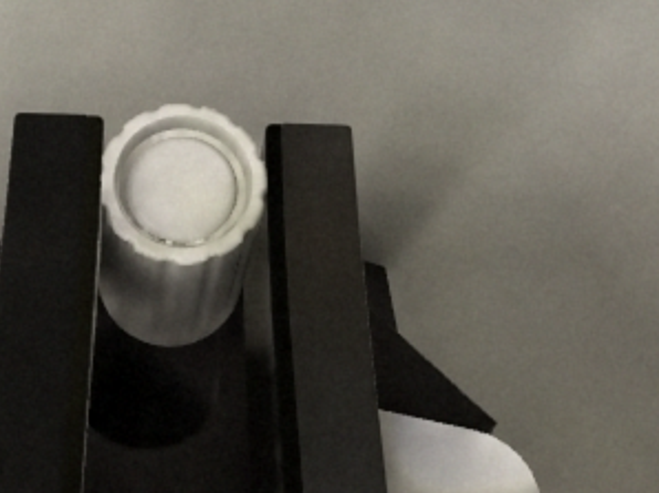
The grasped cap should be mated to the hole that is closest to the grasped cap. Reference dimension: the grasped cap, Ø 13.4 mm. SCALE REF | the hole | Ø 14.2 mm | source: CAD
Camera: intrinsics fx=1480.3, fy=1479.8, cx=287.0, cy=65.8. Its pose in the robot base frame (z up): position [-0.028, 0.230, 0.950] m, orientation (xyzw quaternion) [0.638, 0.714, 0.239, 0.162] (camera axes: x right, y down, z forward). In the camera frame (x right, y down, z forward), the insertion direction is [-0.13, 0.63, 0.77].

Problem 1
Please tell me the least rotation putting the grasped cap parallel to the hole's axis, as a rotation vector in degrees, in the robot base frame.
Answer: [0, -16, -1]

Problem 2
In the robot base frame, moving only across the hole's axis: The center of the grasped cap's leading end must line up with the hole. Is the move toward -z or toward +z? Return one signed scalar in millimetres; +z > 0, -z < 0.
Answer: +4.4

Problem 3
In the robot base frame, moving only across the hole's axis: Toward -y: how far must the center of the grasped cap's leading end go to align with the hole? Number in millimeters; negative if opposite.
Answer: +1.4

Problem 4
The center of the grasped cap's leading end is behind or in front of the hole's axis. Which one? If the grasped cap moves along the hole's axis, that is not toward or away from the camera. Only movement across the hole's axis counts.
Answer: Behind

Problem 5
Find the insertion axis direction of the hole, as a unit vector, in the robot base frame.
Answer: [0.95, 0.02, -0.30]

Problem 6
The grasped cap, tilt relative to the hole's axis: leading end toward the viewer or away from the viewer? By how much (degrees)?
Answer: 16.1° away

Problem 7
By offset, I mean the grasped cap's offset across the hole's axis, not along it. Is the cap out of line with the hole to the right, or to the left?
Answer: right

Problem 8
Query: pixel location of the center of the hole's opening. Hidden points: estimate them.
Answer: [146, 380]

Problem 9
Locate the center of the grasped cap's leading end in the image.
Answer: [170, 275]

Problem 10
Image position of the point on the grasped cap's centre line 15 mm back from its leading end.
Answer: [176, 228]

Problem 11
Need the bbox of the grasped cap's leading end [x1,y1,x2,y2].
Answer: [97, 207, 242, 347]

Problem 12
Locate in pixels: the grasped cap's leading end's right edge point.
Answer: [241, 283]

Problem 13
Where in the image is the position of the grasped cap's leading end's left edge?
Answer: [98, 268]

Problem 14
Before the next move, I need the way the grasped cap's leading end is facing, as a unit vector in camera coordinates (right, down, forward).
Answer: [-0.11, 0.39, 0.91]

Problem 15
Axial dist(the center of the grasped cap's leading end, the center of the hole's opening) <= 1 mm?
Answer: No

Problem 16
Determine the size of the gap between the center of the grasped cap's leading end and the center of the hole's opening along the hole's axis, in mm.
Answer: 12.0

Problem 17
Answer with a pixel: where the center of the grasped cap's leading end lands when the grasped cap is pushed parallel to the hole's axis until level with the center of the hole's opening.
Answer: [162, 339]

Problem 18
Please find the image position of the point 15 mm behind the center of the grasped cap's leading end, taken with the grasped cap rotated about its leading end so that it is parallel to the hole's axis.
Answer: [181, 184]

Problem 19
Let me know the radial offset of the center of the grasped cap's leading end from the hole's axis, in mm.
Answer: 4.8
